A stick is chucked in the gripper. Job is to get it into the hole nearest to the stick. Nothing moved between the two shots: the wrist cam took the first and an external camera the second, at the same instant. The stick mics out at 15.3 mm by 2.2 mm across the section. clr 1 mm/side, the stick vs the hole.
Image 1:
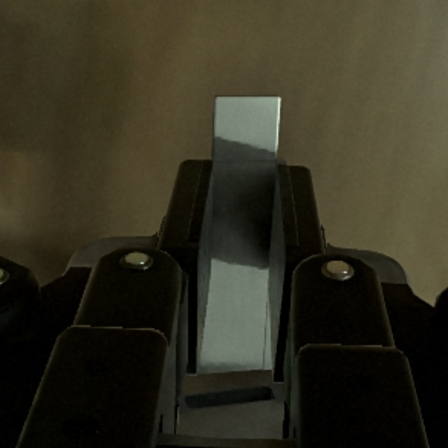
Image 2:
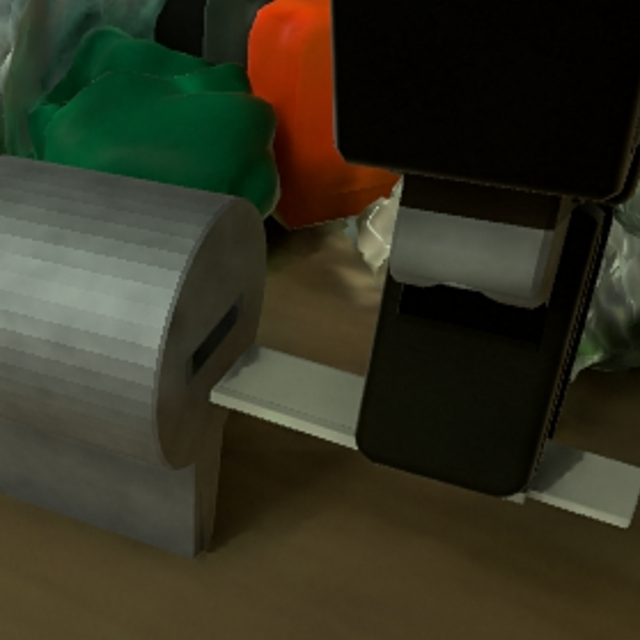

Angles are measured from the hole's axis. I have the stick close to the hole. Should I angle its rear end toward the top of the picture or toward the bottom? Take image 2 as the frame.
Top
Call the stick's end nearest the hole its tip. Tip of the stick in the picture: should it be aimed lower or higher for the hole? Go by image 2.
lower
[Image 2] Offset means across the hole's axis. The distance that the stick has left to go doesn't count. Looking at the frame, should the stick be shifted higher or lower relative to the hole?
Higher
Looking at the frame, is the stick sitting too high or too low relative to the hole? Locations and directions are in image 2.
Too low
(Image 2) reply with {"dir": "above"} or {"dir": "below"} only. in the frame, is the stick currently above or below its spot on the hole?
{"dir": "below"}
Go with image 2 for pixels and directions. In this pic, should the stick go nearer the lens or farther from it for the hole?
Nearer
